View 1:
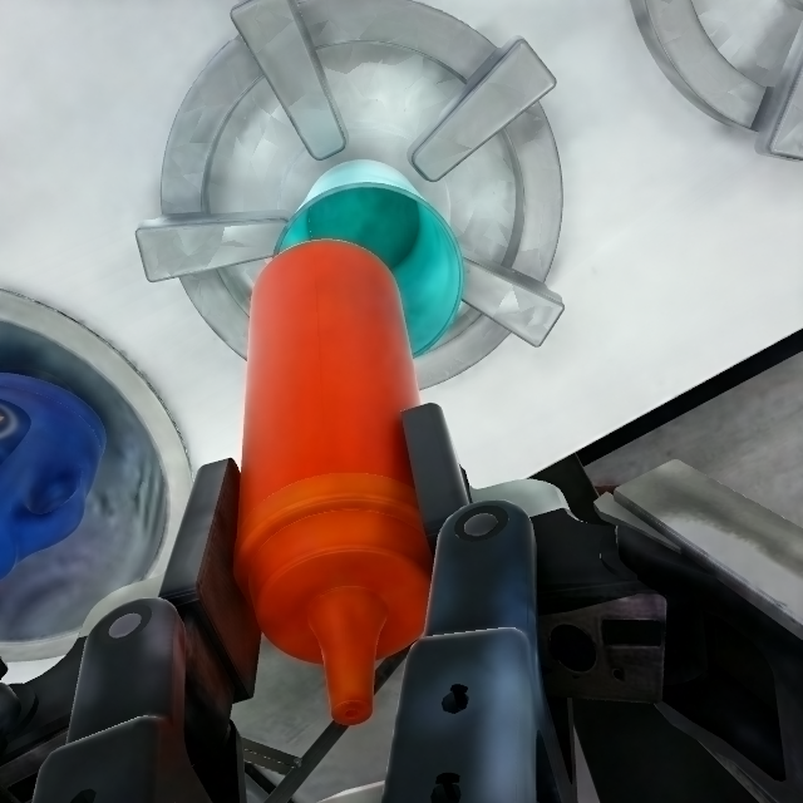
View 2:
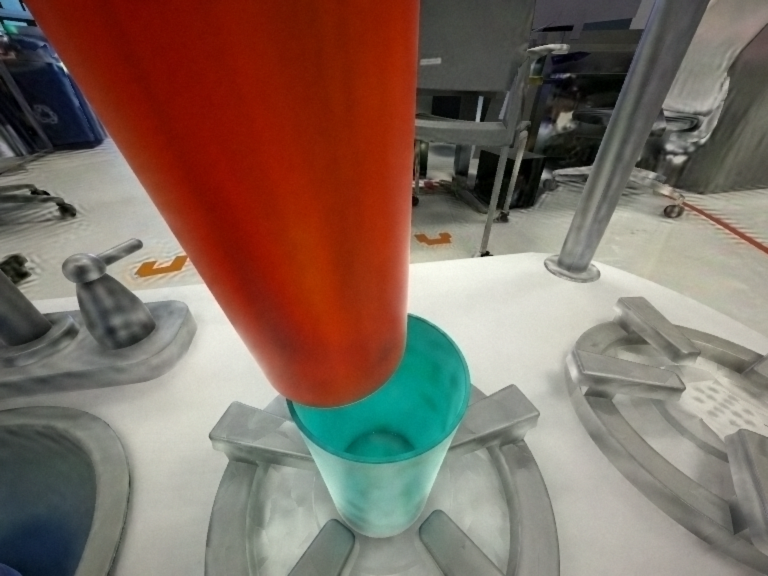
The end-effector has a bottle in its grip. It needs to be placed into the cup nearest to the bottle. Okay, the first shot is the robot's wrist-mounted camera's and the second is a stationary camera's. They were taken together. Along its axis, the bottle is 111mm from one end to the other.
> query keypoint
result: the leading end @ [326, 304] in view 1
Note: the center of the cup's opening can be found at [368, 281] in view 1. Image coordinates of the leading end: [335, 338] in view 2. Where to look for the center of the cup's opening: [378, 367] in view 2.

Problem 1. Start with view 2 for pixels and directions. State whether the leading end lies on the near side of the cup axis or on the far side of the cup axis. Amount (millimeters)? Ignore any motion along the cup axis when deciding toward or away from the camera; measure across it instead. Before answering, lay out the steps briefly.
View 2: leading end at [335, 338], cup at [378, 367]
View 1: leading end at [326, 304], cup at [368, 281]
Let g be the gap along the axis, d the offset away from view 2's camera, and s the offset to the right in view 2
s ≈ -10.6 mm
In view 2 it looks 7.2 mm out along the axis: 0.63 g + 0.77 d + 0.08 s = 7.2
In view 1 it looks 4.7 mm out along the axis: 0.28 g - 0.88 d - 0.38 s = 4.7
Solving: g = 9.9 mm, d = 2.4 mm
=> Far side, 2.4 mm
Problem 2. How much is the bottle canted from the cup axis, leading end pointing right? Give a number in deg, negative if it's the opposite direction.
3
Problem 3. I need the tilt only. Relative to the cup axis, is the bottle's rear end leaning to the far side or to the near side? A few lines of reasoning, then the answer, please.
If it were straight, the bottle would be seen about 45° from end-on
It's seen about 33° from end-on
Its rear end leans 45 - 33 = 12° to the near side, so its leading end points to the far side
=> Near side
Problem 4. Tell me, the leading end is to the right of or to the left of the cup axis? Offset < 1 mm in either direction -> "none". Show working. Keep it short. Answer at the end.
Leading end at [335, 338], cup at [378, 367]
Gap along the axis ≈ 9.7 mm
Pushed straight in, it lands at [338, 364]
Its miss has a component of 39.5 px left
Scale that way ≈ 3.72 px/mm
Offset = 39.5 / 3.72 = 10.6 mm
=> Left
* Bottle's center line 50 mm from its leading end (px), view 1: [336, 436]
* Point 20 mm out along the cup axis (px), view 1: [370, 305]
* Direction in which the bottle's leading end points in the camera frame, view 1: [-0.11, -0.60, 0.79]
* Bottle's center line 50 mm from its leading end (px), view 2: [278, 130]
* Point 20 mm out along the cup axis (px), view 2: [377, 310]
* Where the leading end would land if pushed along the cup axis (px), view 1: [326, 292]
